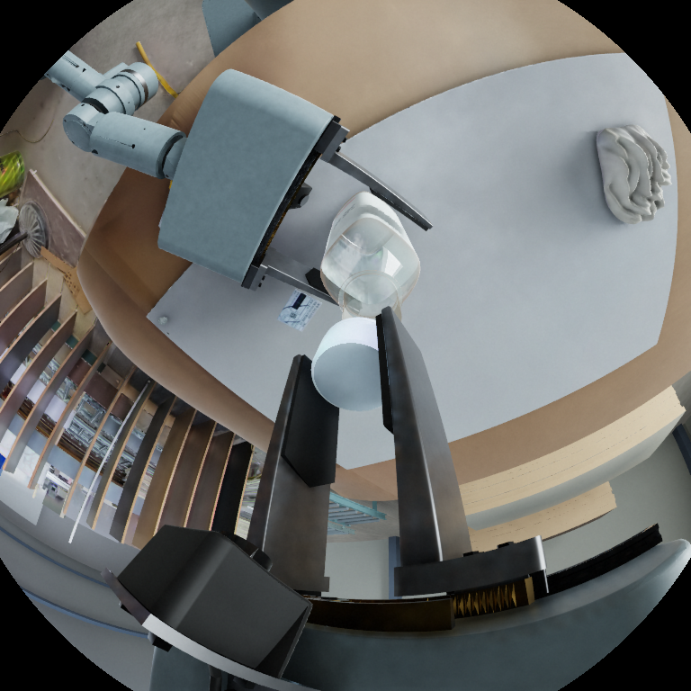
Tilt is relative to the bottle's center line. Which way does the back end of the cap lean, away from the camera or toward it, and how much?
Toward the camera, 13 degrees.
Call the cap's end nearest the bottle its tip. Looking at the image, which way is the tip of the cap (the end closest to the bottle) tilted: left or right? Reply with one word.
right
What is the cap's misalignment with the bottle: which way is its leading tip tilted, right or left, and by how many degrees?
Right, 7 degrees
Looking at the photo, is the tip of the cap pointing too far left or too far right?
It's pointing too far right.
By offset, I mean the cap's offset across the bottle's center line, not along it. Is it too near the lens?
Yes
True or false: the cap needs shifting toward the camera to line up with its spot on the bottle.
False
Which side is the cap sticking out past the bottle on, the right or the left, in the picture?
left
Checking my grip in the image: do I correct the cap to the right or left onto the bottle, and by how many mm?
Right, 6.3 mm
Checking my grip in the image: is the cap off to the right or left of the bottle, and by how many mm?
Left, 6.3 mm
